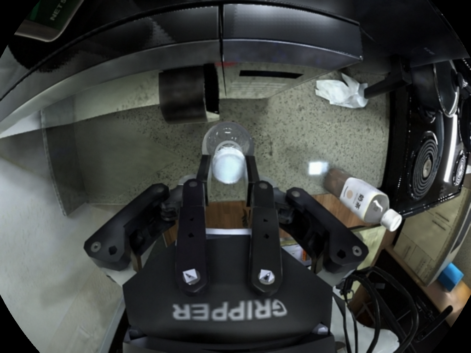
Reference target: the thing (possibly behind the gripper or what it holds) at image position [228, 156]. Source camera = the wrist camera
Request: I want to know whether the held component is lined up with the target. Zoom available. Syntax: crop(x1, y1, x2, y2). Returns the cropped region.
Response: crop(190, 120, 290, 220)
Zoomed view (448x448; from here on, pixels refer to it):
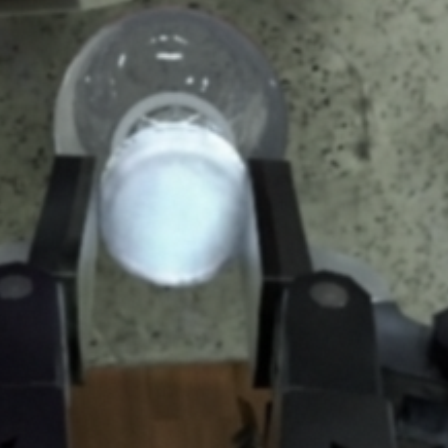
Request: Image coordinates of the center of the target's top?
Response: (175, 164)
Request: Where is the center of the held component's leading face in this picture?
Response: (174, 195)
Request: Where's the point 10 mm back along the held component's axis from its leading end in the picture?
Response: (174, 216)
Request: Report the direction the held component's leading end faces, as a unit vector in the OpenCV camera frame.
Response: [-0.03, -0.45, 0.89]
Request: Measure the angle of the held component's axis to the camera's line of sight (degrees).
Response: 23
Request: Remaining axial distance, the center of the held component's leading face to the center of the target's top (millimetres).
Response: Hard to tell when looking along the axis: probably 18 to 36 mm. A side view would help.
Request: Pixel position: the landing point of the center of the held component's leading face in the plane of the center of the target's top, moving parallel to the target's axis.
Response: (174, 165)
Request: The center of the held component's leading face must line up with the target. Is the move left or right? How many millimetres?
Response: 0.2 mm right
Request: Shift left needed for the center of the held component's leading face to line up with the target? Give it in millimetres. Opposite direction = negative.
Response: -0.2
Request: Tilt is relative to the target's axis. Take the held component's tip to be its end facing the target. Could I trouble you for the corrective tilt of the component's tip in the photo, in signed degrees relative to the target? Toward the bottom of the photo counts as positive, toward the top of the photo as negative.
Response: +8°
